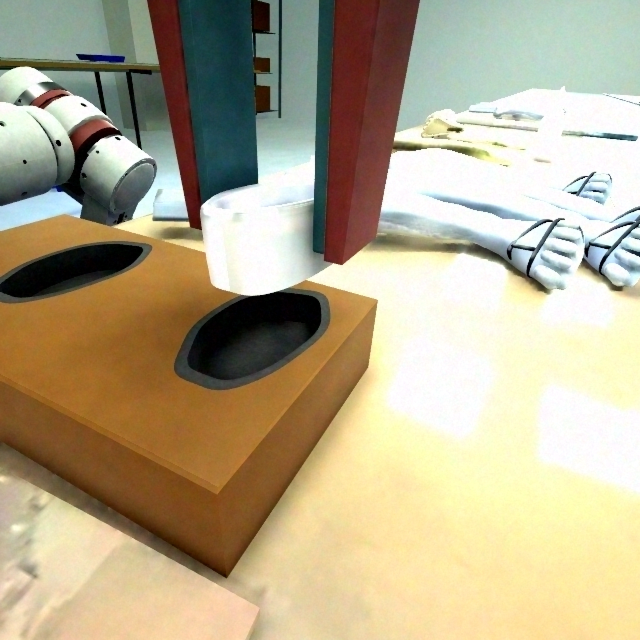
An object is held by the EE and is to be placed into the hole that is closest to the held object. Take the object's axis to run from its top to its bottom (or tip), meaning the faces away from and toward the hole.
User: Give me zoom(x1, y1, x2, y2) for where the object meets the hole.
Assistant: zoom(80, 120, 450, 490)
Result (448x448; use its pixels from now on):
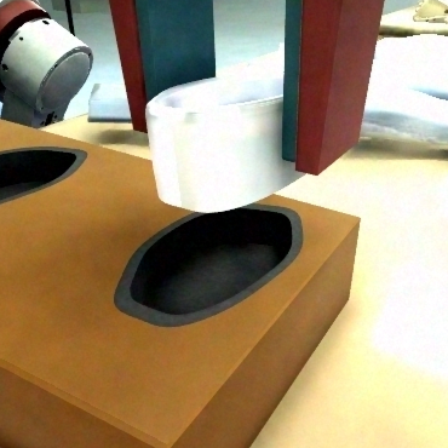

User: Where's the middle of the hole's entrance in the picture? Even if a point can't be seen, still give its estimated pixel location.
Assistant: [217, 250]

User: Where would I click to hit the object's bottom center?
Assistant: [246, 161]

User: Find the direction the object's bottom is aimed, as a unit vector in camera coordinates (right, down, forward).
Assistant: [-0.03, 0.84, 0.53]

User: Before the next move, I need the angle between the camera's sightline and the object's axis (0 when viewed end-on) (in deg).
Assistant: 67°

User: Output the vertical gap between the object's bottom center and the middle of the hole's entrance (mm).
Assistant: 22.7 mm

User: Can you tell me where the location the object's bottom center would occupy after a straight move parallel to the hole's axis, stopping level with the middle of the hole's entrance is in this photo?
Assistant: [245, 251]

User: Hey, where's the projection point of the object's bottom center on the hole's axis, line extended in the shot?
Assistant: [215, 160]

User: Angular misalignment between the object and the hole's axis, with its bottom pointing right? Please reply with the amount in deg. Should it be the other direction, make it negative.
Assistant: 2

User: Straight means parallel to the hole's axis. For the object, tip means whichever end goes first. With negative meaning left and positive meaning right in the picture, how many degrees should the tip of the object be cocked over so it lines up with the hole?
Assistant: -2°

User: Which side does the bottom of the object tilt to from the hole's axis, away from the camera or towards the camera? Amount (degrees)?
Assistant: Away, 1°

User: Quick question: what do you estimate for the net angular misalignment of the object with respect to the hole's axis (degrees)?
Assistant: 2°
